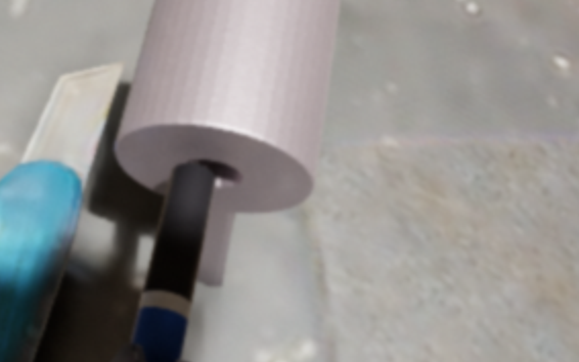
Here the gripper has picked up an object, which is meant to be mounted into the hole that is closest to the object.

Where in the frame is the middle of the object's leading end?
(195, 168)
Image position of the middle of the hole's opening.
(212, 173)
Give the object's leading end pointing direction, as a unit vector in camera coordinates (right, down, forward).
[0.20, -0.82, 0.53]
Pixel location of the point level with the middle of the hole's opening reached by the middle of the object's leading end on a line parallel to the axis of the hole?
(198, 154)
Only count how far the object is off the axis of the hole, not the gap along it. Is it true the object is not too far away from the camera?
Yes
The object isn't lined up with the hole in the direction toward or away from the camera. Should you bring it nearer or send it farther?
Farther
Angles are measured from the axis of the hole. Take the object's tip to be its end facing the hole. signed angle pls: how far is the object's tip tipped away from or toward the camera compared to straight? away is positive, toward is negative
+8°
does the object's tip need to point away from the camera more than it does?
no
